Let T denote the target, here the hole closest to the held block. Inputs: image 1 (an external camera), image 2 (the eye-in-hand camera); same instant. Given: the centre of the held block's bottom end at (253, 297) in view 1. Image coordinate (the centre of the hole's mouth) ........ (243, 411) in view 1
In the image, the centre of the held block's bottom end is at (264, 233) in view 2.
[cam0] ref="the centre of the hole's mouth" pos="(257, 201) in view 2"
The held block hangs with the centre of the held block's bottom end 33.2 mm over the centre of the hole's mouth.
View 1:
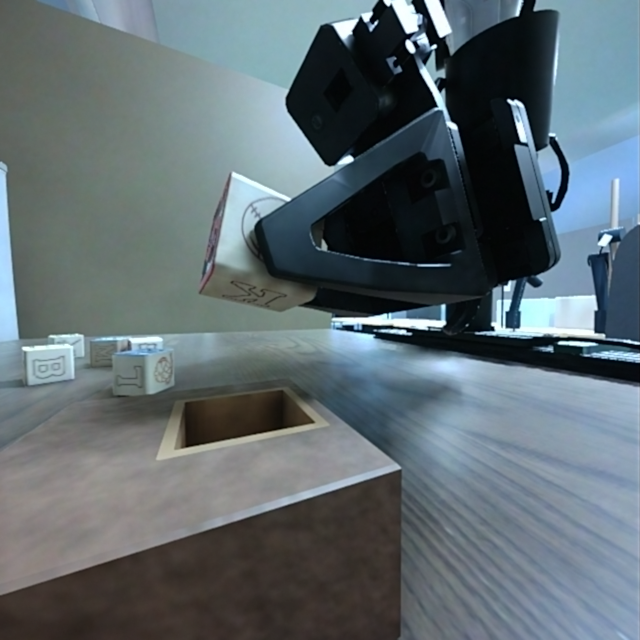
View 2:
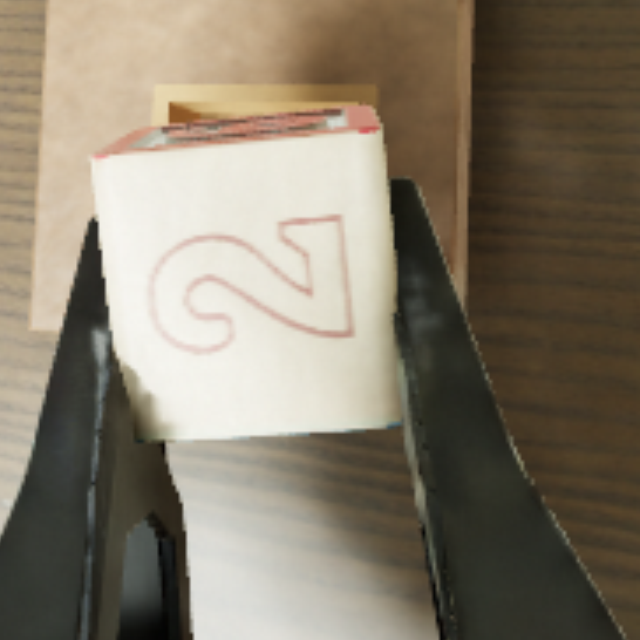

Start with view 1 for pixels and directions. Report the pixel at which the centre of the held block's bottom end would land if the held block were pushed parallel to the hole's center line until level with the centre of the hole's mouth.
(254, 399)
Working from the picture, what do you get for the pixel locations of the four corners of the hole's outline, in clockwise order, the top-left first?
(184, 402), (282, 389), (316, 423), (173, 450)
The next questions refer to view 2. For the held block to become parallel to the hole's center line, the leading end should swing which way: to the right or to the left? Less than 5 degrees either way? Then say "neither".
Right
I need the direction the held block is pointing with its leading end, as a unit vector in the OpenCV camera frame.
[0.13, -0.11, 0.99]
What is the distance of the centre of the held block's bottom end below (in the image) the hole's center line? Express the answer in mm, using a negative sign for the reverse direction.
5.2
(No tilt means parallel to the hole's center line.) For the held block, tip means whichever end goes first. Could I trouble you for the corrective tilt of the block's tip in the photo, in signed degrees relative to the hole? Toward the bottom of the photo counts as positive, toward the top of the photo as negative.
+11°
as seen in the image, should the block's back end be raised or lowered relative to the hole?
it should be raised.
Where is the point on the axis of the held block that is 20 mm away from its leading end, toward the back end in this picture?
(254, 268)
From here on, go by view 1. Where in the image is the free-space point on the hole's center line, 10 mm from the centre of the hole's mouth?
(242, 376)
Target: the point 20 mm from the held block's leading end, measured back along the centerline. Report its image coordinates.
(262, 240)
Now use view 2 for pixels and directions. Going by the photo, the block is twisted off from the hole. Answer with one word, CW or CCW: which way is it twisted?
CCW
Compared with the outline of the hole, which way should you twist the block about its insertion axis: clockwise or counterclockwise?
Twist it clockwise.
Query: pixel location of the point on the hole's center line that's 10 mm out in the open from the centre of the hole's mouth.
(242, 199)
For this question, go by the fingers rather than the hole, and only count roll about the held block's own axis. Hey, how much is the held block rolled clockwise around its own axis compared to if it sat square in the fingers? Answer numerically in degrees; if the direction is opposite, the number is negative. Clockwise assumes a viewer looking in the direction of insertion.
2
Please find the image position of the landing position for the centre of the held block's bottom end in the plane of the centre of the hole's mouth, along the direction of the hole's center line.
(313, 233)
